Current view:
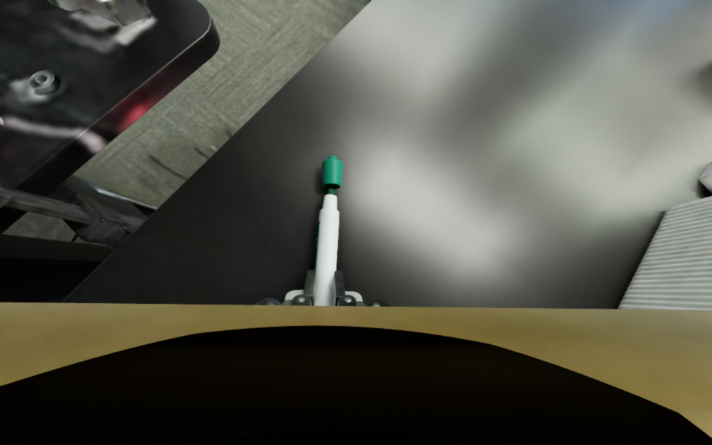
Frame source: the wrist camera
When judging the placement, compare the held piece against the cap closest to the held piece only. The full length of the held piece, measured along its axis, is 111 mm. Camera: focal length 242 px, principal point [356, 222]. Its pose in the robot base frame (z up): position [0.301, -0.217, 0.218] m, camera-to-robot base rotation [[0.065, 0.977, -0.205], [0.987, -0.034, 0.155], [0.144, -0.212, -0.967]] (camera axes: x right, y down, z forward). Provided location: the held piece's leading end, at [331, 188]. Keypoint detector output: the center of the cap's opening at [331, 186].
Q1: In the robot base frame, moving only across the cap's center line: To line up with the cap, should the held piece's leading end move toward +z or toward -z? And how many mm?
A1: Unclear from this view: probably between 5 mm -z and 6 mm +z. A closer look or another angle would help.
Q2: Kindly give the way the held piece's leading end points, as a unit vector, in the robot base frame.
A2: [-0.99, 0.11, -0.01]
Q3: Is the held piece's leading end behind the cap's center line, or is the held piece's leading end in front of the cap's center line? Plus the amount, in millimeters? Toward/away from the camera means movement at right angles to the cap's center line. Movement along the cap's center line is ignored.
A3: Unclear from this view: somewhere between 10 mm in front and 2 mm behind. I'd look again from closer, or from another side.
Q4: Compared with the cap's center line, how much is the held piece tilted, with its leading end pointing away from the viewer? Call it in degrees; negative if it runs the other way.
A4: 1
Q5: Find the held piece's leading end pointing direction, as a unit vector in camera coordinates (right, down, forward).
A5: [0.04, -0.97, 0.23]
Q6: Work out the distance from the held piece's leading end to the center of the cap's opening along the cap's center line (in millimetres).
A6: 2
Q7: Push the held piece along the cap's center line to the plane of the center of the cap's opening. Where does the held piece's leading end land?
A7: [331, 186]
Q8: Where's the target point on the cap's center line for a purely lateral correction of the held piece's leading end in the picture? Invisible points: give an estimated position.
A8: [331, 189]
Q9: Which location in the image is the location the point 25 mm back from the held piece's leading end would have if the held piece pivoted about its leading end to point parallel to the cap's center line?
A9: [329, 215]
